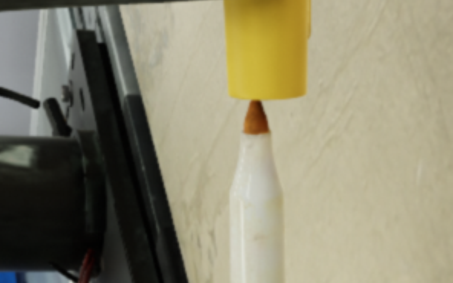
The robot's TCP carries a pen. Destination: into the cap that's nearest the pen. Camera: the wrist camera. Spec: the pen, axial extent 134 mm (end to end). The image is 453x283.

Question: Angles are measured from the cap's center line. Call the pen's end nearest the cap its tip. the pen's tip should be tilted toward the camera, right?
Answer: no
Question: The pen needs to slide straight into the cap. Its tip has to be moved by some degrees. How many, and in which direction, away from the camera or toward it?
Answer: 4 degrees, away from the camera.
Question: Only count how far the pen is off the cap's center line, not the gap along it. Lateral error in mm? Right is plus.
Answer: -1.6 mm
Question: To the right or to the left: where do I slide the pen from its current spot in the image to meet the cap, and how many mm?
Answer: To the right, 1.6 mm
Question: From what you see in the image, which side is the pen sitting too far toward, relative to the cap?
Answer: The left
